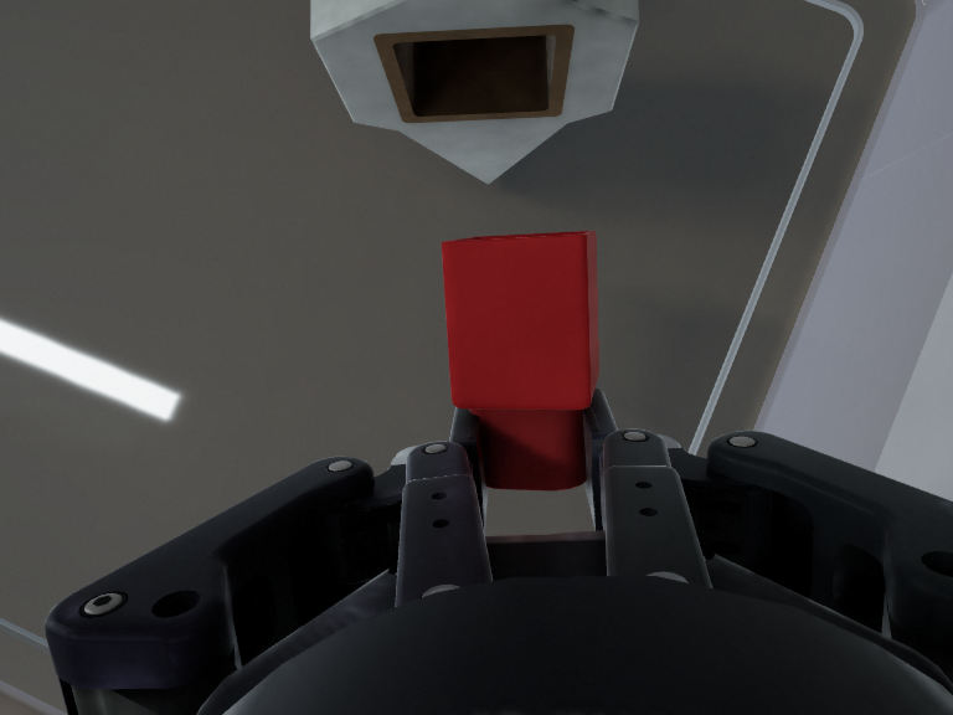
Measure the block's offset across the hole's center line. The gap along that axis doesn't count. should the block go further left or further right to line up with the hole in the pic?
further left
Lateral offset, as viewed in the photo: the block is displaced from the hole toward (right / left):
Right
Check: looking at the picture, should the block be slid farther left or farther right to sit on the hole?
Farther left
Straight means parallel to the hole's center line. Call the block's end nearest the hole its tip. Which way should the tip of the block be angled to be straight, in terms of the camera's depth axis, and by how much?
Away from the camera, 17°
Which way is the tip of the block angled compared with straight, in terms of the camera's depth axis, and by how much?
Toward the camera, 17°
